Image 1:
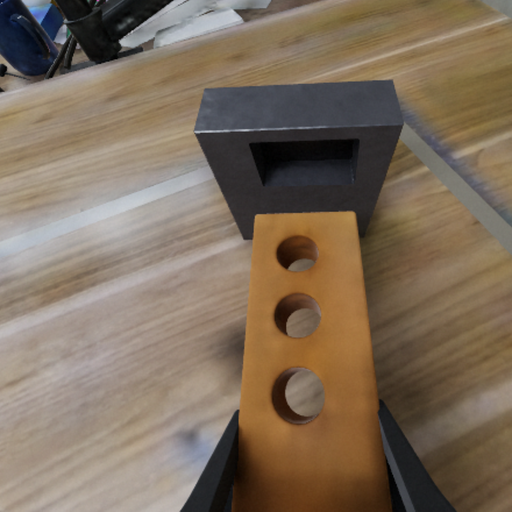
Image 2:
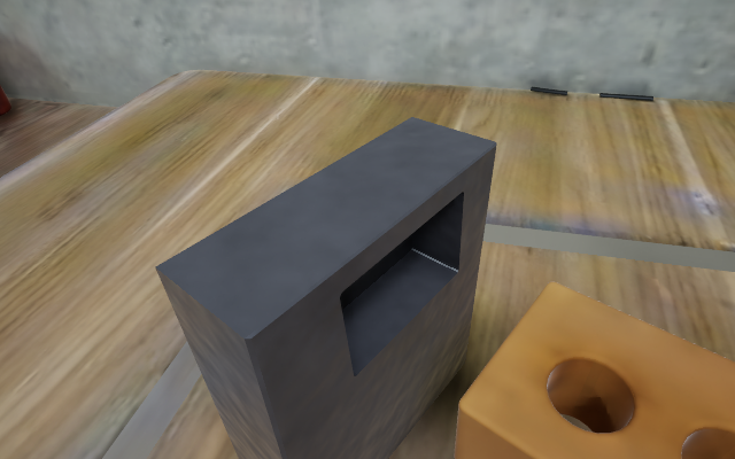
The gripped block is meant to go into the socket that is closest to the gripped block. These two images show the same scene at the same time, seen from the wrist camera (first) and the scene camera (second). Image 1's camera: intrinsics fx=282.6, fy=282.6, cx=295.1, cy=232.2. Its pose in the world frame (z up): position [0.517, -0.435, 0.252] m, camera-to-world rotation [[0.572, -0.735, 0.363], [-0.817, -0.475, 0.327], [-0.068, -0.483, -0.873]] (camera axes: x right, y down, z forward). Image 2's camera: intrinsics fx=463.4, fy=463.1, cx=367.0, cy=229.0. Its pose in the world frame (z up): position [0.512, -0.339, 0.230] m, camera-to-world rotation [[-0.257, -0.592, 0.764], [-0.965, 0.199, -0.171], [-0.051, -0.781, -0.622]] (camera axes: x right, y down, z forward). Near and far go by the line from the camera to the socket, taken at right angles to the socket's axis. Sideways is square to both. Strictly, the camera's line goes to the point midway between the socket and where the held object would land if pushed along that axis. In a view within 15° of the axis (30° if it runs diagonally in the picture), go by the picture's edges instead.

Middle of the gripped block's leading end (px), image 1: (307, 226)
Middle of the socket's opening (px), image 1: (306, 165)
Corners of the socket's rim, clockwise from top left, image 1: (248, 142), (363, 138), (354, 184), (260, 186)
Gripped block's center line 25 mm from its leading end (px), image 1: (308, 270)
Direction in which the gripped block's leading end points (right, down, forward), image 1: [0.01, -0.88, 0.47]
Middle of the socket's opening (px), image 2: (411, 280)
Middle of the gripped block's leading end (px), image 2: (502, 365)
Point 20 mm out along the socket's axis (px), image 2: (471, 312)
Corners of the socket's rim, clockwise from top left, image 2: (339, 294), (467, 187), (458, 272), (349, 382)
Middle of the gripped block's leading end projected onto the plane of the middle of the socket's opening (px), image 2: (410, 312)
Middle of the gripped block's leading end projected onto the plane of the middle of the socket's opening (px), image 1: (306, 181)
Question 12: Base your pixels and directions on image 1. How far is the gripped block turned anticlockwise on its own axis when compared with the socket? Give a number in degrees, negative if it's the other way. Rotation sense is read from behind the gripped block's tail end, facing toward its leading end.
1
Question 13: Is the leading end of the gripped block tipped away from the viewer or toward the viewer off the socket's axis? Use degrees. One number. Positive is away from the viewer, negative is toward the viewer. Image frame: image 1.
-1
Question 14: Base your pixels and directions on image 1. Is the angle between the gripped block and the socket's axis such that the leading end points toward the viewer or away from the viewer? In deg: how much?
1 degree toward
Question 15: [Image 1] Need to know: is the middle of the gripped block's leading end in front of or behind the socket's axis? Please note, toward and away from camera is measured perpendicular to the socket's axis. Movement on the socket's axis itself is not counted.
Behind
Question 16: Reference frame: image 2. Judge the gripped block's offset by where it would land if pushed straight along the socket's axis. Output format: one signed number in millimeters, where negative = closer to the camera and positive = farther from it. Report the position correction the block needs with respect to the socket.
-11
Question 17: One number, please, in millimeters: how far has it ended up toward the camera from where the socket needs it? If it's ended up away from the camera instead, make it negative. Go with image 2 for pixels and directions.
-11 mm
